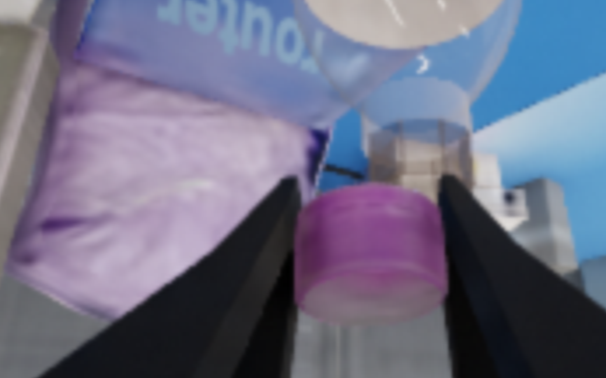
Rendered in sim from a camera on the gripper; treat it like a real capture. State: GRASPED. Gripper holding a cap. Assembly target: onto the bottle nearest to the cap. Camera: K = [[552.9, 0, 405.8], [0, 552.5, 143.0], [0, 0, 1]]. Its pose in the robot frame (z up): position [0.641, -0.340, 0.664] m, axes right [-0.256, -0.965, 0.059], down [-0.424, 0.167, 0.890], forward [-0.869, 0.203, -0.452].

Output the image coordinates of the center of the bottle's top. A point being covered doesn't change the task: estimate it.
(421, 192)

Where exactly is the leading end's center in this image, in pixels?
(369, 223)

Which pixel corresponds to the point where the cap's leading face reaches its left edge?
(296, 228)

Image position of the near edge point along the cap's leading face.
(363, 182)

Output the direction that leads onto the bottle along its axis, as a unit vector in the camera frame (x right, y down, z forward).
[-0.06, -0.89, 0.45]

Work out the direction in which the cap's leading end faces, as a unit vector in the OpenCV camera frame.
[-0.07, -0.79, 0.61]

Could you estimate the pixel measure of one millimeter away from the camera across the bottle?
1.7

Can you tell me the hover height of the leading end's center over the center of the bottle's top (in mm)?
8.6

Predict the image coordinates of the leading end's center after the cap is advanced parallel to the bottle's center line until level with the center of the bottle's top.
(368, 184)

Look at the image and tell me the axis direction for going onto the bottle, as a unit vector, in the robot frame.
[0.00, 0.00, -1.00]

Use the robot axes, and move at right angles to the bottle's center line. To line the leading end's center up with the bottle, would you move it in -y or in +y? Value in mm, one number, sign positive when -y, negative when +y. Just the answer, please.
9.7

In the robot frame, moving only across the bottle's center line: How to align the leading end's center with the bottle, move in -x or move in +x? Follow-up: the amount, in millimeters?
9.0 mm -x

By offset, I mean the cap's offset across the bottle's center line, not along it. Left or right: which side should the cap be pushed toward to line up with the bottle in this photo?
right

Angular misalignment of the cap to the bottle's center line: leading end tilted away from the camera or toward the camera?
away

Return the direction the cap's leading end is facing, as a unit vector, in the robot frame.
[-0.18, 0.06, -0.98]

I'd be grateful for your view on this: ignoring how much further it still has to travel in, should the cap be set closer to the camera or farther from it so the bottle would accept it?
farther
